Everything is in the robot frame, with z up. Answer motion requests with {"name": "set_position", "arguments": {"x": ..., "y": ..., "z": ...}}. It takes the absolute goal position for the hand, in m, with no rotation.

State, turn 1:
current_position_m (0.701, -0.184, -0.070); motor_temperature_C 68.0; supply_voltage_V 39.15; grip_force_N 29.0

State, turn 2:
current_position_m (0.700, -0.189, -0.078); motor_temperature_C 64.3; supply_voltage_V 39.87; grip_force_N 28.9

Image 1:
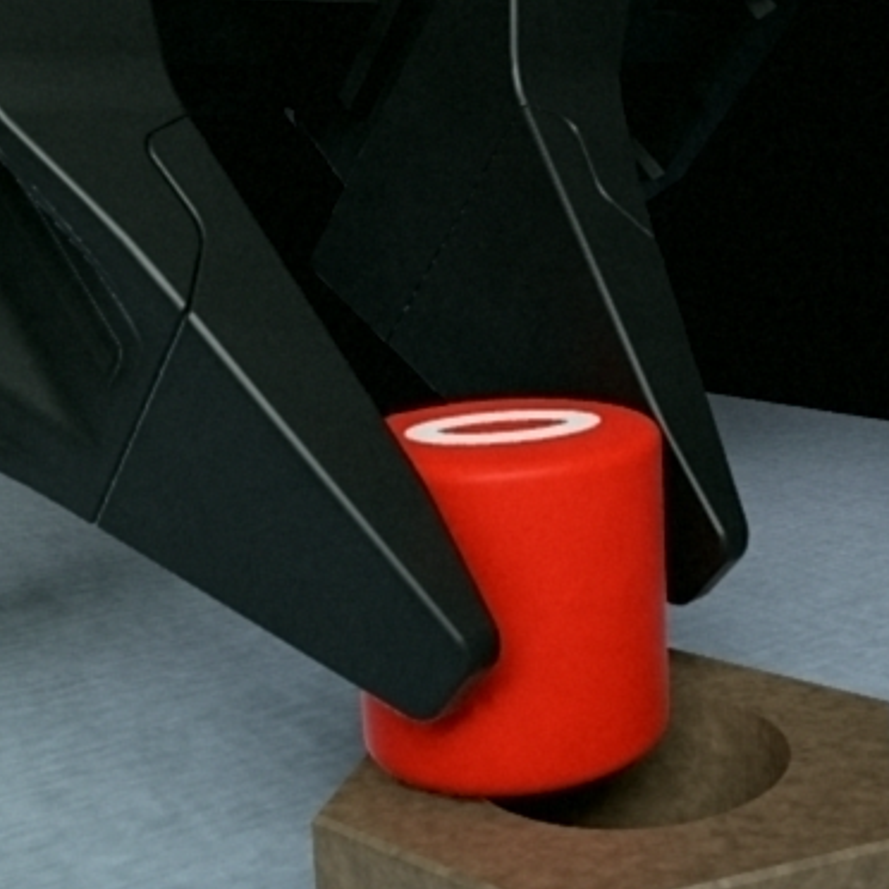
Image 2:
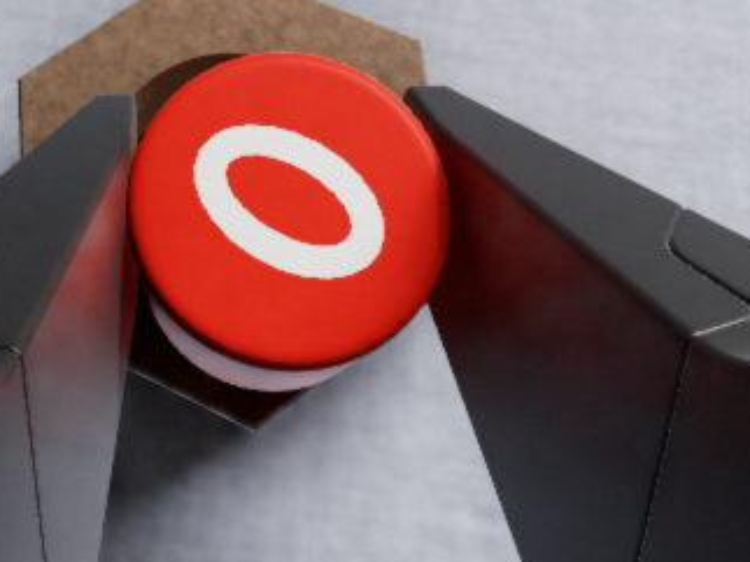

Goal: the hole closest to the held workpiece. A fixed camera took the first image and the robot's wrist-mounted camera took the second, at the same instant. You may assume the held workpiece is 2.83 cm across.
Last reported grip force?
28.9 N
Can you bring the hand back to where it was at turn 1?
{"name": "set_position", "arguments": {"x": 0.701, "y": -0.184, "z": -0.070}}
